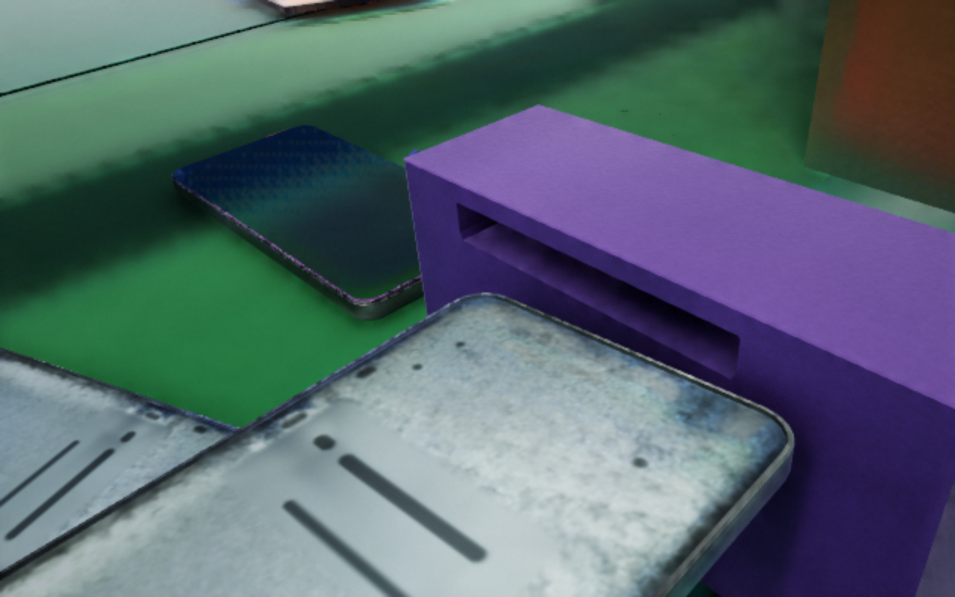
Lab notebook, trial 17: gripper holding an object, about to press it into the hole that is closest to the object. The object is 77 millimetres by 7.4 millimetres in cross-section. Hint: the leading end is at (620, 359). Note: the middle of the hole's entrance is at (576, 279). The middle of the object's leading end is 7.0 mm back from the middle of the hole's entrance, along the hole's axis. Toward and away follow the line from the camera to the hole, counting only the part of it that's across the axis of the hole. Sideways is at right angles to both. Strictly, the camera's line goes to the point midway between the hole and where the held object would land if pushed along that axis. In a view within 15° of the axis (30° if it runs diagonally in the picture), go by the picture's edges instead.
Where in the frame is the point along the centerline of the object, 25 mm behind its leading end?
(537, 425)
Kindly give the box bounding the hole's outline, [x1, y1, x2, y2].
[456, 202, 740, 381]
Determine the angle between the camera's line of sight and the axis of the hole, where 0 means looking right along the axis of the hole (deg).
53 deg
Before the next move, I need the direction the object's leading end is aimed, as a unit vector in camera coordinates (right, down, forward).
[0.70, -0.43, 0.58]
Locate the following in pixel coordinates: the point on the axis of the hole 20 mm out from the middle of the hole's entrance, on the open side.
(505, 319)
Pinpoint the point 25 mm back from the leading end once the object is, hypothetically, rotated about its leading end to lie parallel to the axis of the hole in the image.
(527, 421)
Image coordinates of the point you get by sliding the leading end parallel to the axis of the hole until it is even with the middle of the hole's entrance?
(644, 344)
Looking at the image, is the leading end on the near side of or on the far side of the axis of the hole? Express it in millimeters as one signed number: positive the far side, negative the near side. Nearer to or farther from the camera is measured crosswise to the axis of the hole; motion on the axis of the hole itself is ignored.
-7.7
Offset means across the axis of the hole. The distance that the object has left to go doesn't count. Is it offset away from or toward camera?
Toward
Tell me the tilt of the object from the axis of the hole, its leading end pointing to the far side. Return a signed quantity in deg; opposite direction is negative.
5
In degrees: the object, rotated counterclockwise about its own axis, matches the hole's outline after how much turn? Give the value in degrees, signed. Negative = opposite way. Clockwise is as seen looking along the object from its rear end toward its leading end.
-1
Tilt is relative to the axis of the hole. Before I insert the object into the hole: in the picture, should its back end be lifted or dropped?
Lifted
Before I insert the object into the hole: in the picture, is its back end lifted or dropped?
Dropped
